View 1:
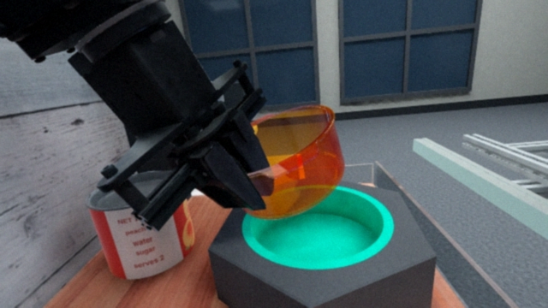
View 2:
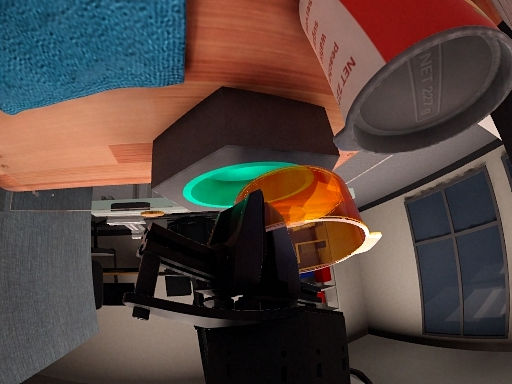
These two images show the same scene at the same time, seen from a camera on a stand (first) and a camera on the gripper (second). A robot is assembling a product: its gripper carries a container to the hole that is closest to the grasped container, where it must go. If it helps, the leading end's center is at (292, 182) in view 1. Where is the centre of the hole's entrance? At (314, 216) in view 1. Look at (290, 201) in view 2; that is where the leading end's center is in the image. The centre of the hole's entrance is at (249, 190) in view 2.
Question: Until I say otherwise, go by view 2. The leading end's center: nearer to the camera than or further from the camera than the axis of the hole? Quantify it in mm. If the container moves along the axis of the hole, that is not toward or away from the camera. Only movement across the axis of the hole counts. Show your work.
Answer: View 2: leading end at (290, 201), hole at (249, 190)
View 1: leading end at (292, 182), hole at (314, 216)
Let g be the gap along the axis, d the offset away from view 2's camera, and s the offset to the right in view 2
s ≈ 27.5 mm
In view 2 it looks 11.6 mm out along the axis: 0.95 g + 0.3 d - 0.03 s = 11.6
In view 1 it looks -14.4 mm across the axis (right is positive): 0.9 d - 0.44 s = -14.4
Solving: g = 13.9 mm, d = -2.6 mm
Answer: 2.6 mm nearer
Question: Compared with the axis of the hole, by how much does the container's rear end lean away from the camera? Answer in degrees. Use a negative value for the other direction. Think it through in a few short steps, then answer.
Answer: If it were straight, the container would be seen about 77° from end-on
It's seen about 57° from end-on
Its rear end leans 77 - 57 = 20° nearer to the camera, so its leading end points further from the camera
Answer: -20
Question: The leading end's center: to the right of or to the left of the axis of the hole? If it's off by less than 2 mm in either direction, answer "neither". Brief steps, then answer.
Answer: Leading end at (290, 201), hole at (249, 190)
Gap along the axis ≈ 13.8 mm
Pushed straight in, it lands at (287, 182)
Its miss has a component of 38.8 px to the right
Scale that way ≈ 1.41 px/mm
Offset = 38.8 / 1.41 = 27.5 mm
Answer: right
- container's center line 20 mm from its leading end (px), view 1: (281, 159)
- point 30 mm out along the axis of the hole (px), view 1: (312, 173)
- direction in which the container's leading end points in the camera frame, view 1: [0.40, 0.82, 0.41]
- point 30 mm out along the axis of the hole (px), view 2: (255, 231)
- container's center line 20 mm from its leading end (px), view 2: (295, 227)
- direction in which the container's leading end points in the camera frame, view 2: [-0.08, -0.80, 0.59]
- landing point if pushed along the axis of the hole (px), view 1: (293, 199)
